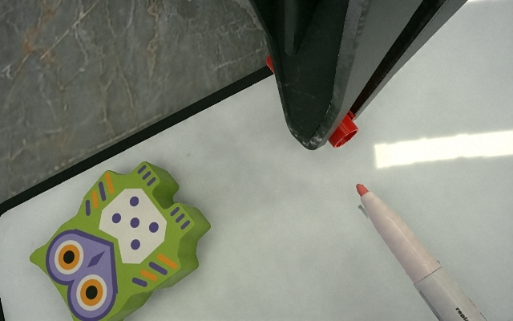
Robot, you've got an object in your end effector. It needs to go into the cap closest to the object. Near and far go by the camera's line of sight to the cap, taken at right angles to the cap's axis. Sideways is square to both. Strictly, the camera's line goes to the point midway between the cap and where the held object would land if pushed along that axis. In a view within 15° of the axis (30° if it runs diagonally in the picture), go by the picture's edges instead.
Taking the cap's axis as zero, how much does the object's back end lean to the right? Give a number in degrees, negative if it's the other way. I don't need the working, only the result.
0
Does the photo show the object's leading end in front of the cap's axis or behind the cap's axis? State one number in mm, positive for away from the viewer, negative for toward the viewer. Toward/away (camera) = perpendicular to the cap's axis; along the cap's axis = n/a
-7
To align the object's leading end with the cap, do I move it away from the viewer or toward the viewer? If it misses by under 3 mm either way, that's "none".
Away
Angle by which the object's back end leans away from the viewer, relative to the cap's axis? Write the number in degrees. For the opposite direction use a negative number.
-8
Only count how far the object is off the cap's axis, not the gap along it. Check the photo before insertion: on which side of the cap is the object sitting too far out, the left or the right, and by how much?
The left, 6 mm
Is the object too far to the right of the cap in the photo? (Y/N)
N
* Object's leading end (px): (357, 184)
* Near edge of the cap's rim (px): (345, 136)
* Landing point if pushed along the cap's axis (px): (328, 147)
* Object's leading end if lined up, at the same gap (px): (374, 174)
